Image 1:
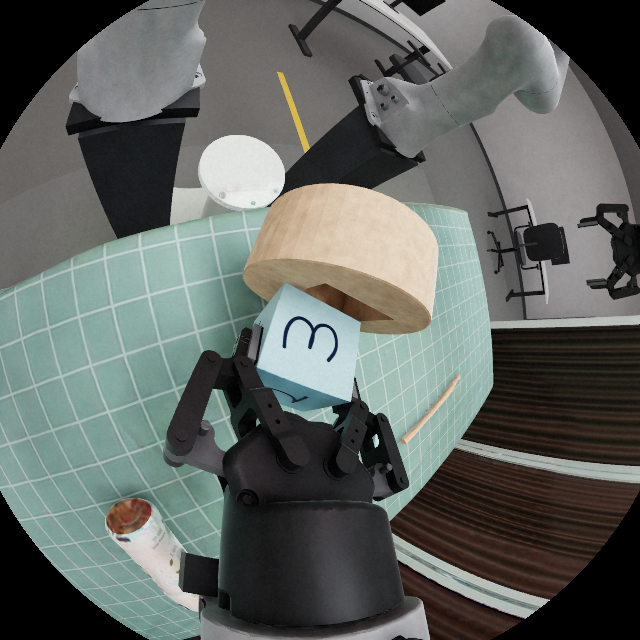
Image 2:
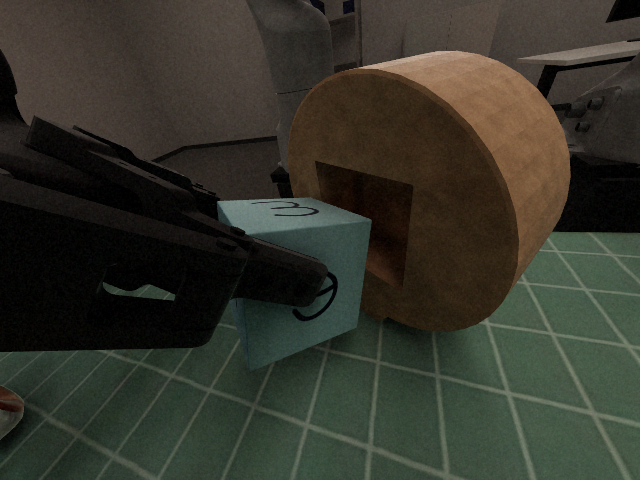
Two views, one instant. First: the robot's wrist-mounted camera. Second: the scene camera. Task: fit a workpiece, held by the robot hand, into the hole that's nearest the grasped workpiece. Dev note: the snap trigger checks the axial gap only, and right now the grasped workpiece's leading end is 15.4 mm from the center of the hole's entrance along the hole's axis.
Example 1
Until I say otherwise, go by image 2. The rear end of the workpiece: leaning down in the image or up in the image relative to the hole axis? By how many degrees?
20° up
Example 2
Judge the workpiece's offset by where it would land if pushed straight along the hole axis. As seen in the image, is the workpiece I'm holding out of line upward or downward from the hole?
downward
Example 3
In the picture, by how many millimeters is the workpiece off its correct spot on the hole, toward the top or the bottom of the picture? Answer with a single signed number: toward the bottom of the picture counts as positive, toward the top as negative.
+7.3 mm
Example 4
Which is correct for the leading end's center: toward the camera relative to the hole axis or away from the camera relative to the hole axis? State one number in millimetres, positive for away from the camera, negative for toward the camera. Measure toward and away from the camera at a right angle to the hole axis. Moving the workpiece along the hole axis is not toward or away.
24.2
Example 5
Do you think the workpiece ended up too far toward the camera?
No
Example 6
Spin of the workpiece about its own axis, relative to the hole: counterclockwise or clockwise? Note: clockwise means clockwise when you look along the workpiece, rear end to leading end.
counterclockwise
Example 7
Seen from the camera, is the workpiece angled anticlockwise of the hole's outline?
Yes
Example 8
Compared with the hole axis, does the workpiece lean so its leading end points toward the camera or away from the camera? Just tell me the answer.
away
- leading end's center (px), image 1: [303, 321]
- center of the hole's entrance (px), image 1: [334, 307]
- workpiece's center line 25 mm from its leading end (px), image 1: [297, 346]
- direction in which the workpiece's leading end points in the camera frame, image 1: [0.18, -0.82, 0.55]
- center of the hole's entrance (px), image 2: [357, 225]
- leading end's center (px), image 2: [331, 255]
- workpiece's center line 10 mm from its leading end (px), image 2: [319, 258]
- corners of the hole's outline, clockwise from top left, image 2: [314, 160], [413, 185], [402, 292], [329, 245]
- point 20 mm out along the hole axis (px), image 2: [333, 240]
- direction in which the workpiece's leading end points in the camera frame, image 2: [0.87, -0.13, 0.48]
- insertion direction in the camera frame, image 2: [0.77, -0.48, 0.42]
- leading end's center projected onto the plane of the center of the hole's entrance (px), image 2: [347, 245]
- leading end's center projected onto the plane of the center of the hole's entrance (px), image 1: [308, 304]
